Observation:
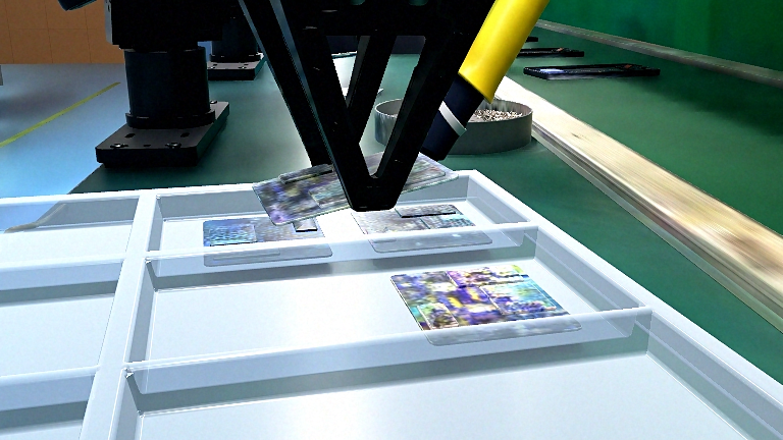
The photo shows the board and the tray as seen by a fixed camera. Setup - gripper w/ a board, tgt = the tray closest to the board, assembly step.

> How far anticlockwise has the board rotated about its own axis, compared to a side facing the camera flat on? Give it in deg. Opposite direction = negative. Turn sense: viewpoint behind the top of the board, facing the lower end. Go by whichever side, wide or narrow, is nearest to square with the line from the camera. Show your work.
Across its lower end, its midline runs from (261, 205) to (432, 161)
Square to the camera, that would run from (261, 200) to (437, 165)
So it's rolled about 12° anticlockwise
Answer: 12

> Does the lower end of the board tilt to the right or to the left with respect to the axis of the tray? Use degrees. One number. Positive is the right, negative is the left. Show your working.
Lower end at (349, 183)
10 mm back along its center line: (344, 157)
If it were straight, that would be at (349, 156)
The difference has a component of 4.8 px to the left
At about 2.75 px/mm, that's 4.8 / 2.75 = 1.7 mm
Its top leans asin(1.7 / 10) = 10° that way, so its lower end points to the right
Answer: 10

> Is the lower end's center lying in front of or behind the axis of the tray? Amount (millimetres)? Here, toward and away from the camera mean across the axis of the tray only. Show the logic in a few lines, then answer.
Lower end at (349, 183), tray at (375, 279)
Gap along the axis ≈ 36.1 mm
Pushed straight in, it lands at (351, 274)
Its miss has a component of 5.7 px away from the viewer
Scale that way ≈ 0.99 px/mm
Offset = 5.7 / 0.99 = 5.8 mm
Answer: 5.8 mm behind

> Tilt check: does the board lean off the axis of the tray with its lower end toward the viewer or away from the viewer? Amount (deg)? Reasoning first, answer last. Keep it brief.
If it were straight, the board would be seen about 75° from end-on
It's seen about 74° from end-on
Its top leans 75 - 74 = 1° toward the viewer, so its lower end points away from the viewer
Answer: 1° away

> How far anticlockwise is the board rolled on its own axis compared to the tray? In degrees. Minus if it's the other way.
4

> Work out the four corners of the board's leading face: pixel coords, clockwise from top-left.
(251, 186), (408, 147), (462, 178), (275, 227)
